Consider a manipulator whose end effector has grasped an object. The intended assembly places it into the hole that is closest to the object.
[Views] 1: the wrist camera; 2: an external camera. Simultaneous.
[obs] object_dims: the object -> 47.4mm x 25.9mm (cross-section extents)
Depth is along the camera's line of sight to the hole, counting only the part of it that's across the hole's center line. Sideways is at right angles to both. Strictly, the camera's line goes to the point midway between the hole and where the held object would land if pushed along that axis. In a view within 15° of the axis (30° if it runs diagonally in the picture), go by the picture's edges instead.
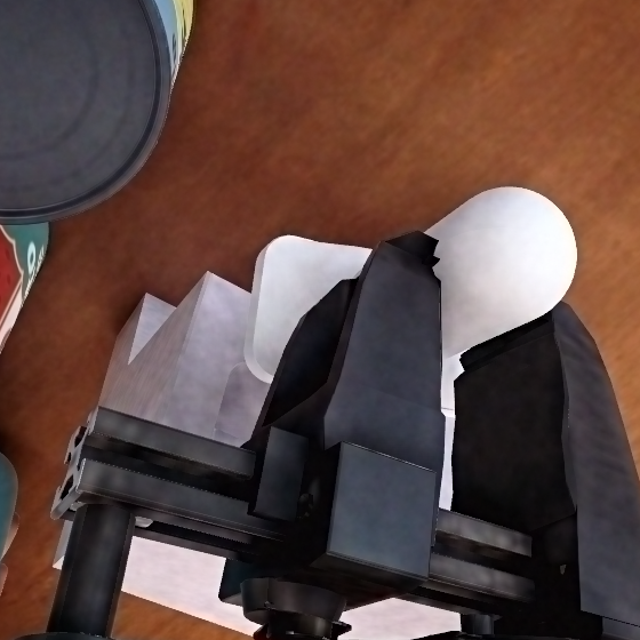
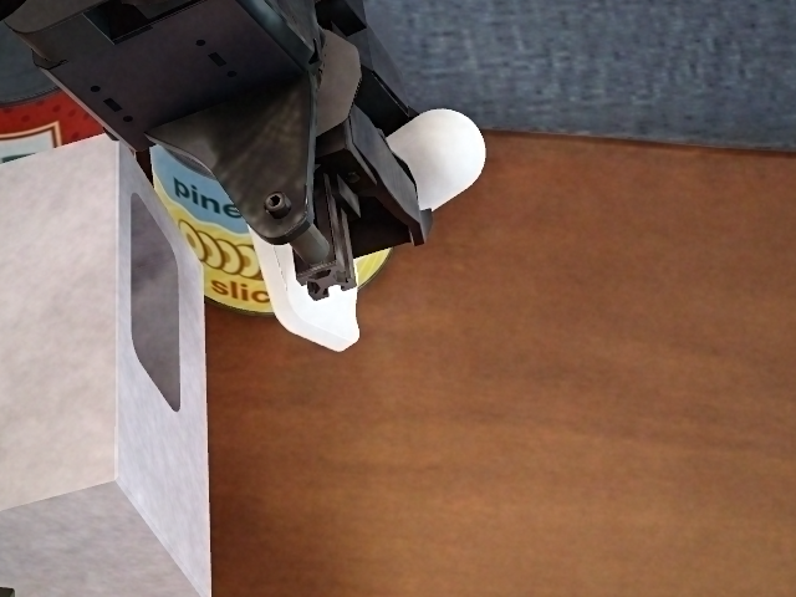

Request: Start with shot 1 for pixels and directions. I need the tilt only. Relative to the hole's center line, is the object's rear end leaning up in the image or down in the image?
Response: Down
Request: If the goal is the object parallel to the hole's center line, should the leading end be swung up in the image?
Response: No
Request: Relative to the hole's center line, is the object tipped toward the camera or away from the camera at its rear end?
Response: Toward
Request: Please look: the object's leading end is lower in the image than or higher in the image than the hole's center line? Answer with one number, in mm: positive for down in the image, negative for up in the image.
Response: -13
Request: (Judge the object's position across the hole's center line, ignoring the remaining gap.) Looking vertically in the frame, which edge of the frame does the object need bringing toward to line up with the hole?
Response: The bottom edge
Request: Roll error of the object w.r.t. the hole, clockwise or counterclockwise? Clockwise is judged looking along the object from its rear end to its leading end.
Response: Counterclockwise
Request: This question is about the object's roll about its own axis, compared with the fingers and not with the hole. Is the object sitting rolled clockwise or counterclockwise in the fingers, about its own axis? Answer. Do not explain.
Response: Counterclockwise
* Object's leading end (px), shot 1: (372,333)
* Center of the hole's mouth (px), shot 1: (328,457)
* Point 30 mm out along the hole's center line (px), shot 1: (416,390)
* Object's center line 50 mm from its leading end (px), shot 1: (525,253)
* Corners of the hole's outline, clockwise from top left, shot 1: (235,352), (430,447), (420,562), (202,470)
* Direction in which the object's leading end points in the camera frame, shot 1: [-0.47, 0.23, 0.85]
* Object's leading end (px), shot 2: (286,257)
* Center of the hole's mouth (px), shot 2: (155,301)
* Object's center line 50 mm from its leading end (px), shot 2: (454,141)
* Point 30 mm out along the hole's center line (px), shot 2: (279,266)
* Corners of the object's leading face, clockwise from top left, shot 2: (225,157), (295,192), (348,358), (276,327)
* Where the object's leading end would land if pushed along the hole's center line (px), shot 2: (170,290)
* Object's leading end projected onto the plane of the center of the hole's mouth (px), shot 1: (293,402)
